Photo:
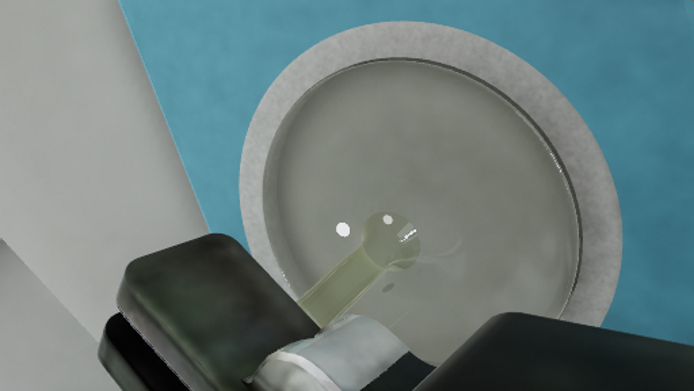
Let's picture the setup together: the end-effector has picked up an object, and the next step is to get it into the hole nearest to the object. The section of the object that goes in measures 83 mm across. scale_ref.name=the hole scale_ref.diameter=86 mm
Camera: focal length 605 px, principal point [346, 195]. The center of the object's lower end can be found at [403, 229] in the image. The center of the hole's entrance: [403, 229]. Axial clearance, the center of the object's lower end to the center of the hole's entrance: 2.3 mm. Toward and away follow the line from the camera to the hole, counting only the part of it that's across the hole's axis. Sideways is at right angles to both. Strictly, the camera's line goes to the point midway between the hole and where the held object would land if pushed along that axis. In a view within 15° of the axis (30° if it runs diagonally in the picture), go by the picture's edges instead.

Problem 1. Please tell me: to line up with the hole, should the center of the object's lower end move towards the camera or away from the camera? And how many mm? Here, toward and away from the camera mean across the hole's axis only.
away, 1.6 mm

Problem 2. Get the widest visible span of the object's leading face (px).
337 px

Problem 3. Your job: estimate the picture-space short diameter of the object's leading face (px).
290 px

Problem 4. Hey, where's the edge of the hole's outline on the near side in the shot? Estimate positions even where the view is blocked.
[526, 112]

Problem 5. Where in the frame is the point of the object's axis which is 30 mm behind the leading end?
[349, 279]

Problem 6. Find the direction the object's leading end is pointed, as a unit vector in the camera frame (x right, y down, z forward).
[0.45, -0.30, 0.84]

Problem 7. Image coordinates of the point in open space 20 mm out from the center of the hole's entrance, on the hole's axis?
[369, 260]

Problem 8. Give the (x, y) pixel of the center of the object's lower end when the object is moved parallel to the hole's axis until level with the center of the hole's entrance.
[407, 225]

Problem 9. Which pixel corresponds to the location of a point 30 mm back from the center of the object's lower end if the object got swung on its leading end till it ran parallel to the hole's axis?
[349, 280]

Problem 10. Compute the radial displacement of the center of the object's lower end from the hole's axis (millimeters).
1.6 mm
